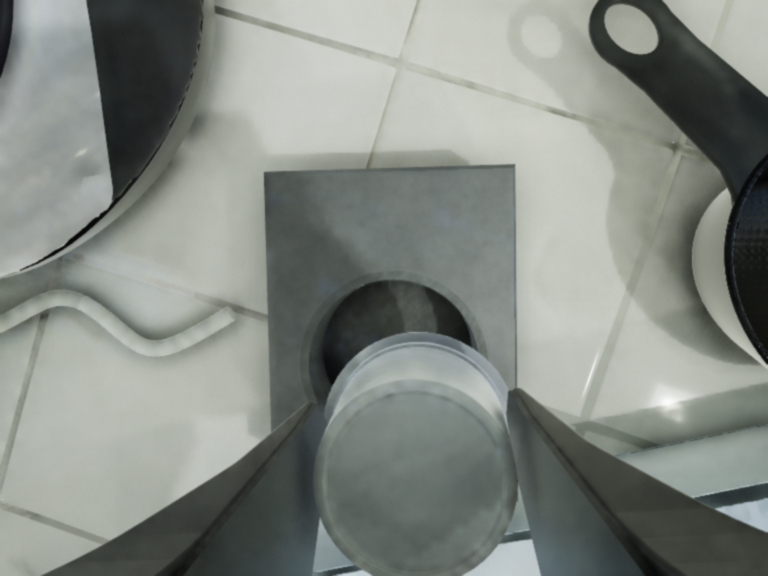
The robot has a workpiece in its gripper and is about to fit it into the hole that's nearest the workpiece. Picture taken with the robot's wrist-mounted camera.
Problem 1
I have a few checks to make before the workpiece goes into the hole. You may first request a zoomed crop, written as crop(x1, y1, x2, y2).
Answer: crop(240, 156, 660, 576)
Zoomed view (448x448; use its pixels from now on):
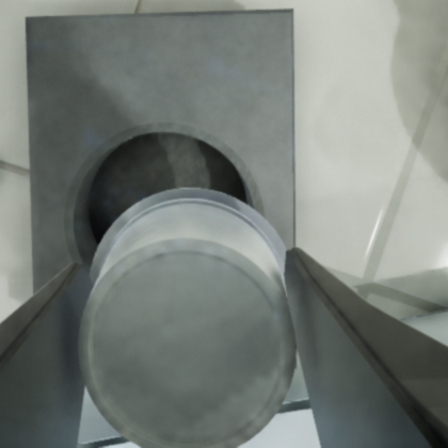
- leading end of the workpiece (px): [191, 291]
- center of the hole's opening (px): [163, 223]
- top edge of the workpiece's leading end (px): [191, 187]
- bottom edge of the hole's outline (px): [163, 313]
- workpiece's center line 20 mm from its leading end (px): [188, 311]
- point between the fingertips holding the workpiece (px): [183, 267]
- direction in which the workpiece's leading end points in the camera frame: [0.09, 0.03, 1.00]
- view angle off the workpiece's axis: 12°
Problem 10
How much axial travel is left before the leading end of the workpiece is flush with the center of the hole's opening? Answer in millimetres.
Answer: Unclear when looking along the axis: about 35 to 54 mm. A look from the side would settle it.
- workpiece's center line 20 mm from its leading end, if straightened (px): [190, 318]
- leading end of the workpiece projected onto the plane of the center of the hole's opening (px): [191, 256]
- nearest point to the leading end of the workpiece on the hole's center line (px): [155, 250]
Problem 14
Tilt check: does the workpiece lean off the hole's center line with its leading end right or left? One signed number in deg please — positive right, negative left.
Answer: 1
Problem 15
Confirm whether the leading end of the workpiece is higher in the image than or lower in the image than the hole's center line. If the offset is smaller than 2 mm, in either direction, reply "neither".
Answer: lower
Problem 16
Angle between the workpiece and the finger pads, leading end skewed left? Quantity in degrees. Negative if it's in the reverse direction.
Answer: 0
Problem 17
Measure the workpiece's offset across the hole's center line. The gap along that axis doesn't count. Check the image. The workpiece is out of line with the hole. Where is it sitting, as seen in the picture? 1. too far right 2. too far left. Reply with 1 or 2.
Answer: 1
